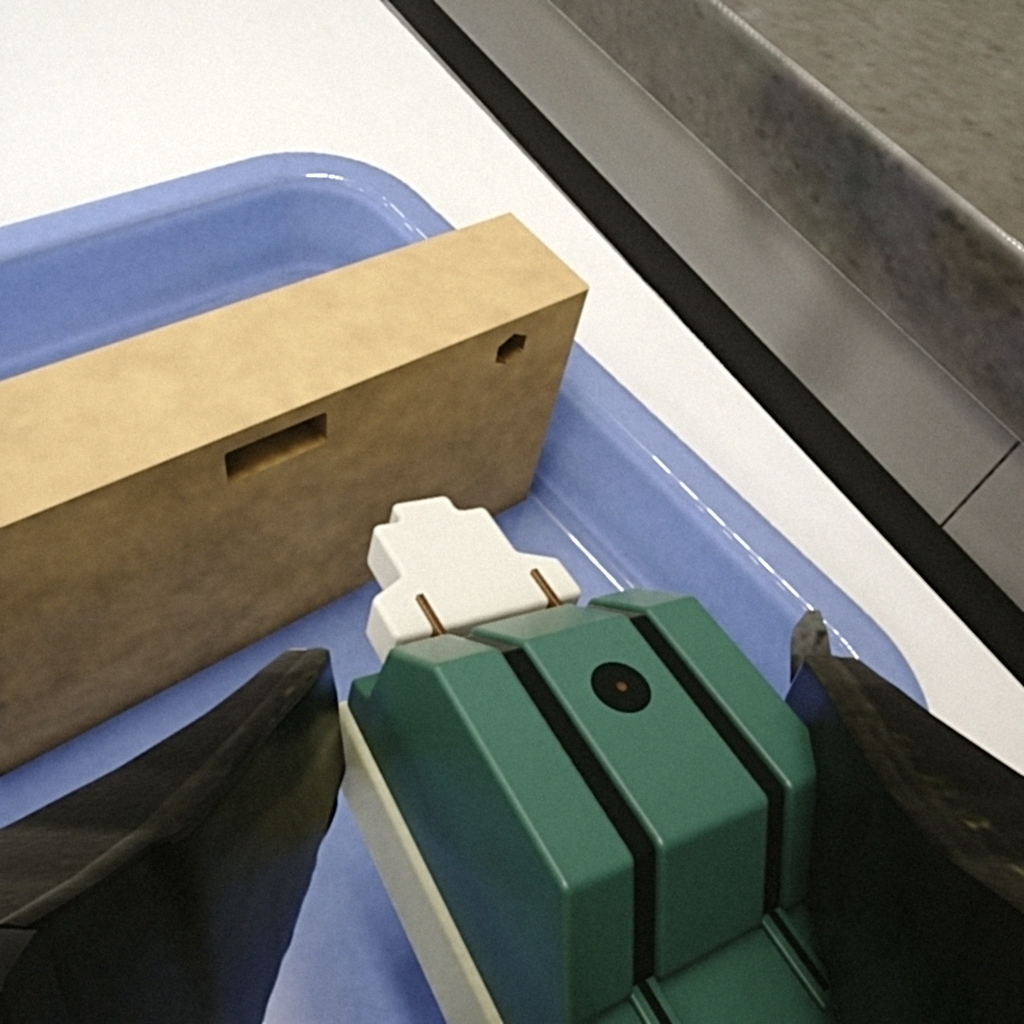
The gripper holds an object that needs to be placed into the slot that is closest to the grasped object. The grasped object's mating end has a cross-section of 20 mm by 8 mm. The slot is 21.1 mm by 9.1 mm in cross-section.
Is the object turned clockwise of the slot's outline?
Yes.

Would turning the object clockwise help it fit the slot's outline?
No.

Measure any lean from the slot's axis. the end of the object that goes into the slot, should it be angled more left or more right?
left

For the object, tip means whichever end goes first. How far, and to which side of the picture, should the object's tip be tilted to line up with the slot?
5° to the left

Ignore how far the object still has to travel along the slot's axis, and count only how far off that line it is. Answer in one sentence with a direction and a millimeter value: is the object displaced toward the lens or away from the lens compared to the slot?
It is displaced 12.0 mm toward the lens.

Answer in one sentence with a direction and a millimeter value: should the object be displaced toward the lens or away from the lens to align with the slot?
It should be displaced 12.0 mm away from the lens.

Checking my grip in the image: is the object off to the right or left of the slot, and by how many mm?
Right, 11.4 mm

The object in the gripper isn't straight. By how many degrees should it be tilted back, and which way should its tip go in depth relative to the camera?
13°, tip toward the camera

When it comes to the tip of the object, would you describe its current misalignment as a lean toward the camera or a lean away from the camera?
Away
